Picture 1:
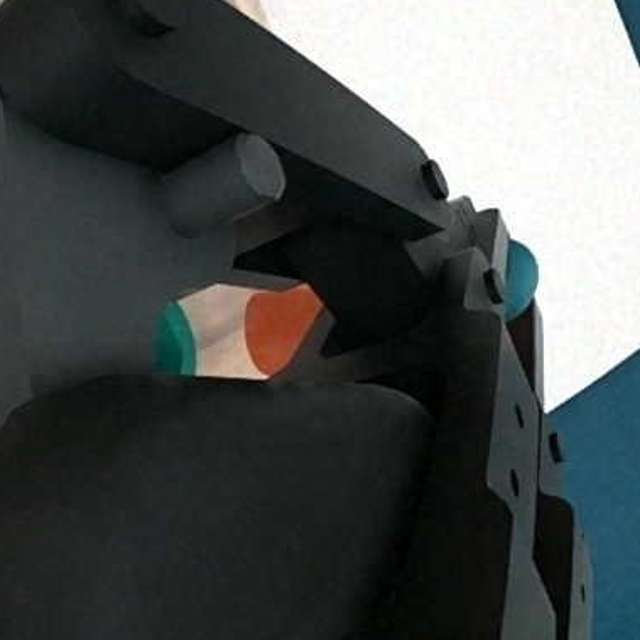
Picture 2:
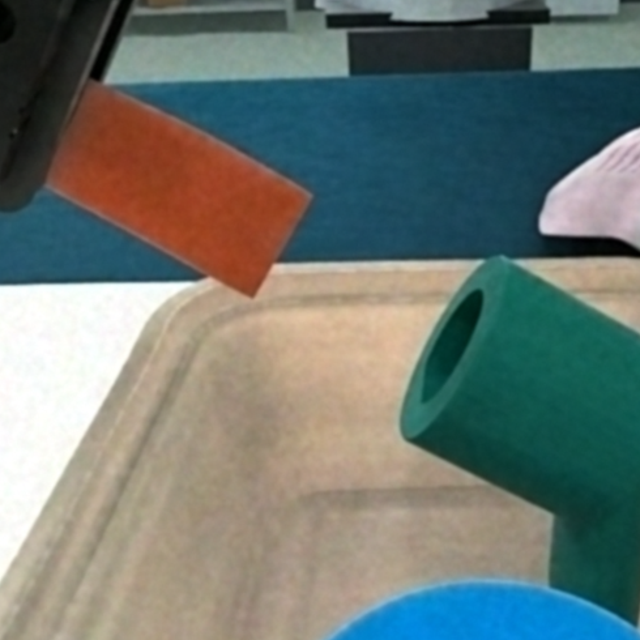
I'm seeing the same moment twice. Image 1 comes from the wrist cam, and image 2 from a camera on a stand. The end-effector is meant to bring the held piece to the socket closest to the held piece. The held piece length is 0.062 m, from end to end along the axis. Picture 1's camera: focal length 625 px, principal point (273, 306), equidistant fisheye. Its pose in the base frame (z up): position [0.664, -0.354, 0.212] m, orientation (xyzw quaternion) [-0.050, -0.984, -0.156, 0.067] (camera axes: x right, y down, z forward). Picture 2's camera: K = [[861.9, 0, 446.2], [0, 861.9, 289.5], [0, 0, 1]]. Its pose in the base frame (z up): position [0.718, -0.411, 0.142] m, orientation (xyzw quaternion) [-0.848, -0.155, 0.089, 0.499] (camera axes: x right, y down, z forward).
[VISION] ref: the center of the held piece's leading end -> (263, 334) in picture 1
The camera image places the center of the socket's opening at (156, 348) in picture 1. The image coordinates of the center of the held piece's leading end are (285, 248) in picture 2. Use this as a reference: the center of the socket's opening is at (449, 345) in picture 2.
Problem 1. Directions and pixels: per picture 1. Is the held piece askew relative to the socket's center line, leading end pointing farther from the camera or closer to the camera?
closer

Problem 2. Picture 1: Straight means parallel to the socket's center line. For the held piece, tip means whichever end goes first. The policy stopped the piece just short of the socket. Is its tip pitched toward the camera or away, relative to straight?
Its tip is pitched toward the camera.
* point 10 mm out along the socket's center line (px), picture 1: (188, 342)
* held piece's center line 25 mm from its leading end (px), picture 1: (368, 316)
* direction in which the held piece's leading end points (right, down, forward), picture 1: [-0.89, 0.17, 0.43]
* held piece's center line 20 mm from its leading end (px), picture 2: (169, 187)
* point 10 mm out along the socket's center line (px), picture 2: (397, 317)
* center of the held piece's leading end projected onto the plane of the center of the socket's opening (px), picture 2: (452, 337)
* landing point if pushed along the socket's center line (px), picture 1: (158, 355)

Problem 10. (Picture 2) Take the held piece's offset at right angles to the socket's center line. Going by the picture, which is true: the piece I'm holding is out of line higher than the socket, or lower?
higher

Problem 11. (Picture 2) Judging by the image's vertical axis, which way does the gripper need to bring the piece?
Down
